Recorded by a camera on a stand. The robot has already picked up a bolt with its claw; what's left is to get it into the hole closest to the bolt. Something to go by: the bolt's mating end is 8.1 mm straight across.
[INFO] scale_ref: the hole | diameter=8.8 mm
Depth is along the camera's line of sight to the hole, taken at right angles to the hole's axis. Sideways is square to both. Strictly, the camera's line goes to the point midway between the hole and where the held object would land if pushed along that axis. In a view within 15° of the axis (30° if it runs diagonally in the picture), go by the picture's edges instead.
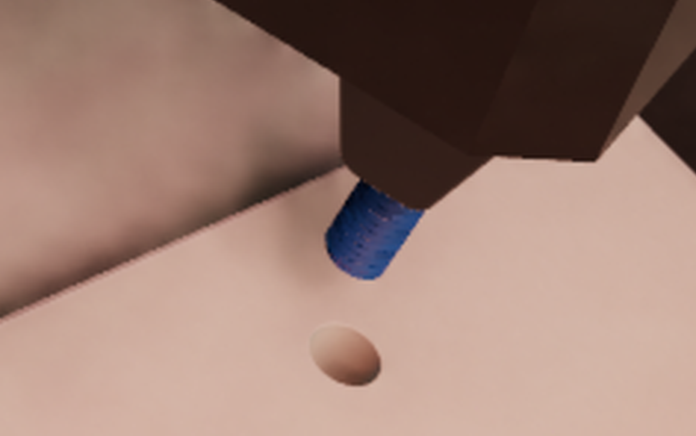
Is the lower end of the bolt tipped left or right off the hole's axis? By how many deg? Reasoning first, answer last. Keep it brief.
Lower end at (355, 251)
10 mm back along its center line: (391, 196)
If it were straight, that would be at (390, 194)
The difference has a component of 1.8 px right
At about 9.03 px/mm, that's 1.8 / 9.03 = 0.2 mm
Its rear end leans asin(0.2 / 10) = 1° that way, so its lower end points left
Final answer: Left, 1°
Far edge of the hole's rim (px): (359, 331)
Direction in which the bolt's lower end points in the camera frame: [-0.43, 0.61, 0.67]
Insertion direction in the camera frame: [-0.42, 0.63, 0.66]
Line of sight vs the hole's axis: 46°
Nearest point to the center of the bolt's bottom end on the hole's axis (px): (395, 276)
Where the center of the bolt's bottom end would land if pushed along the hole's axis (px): (306, 330)
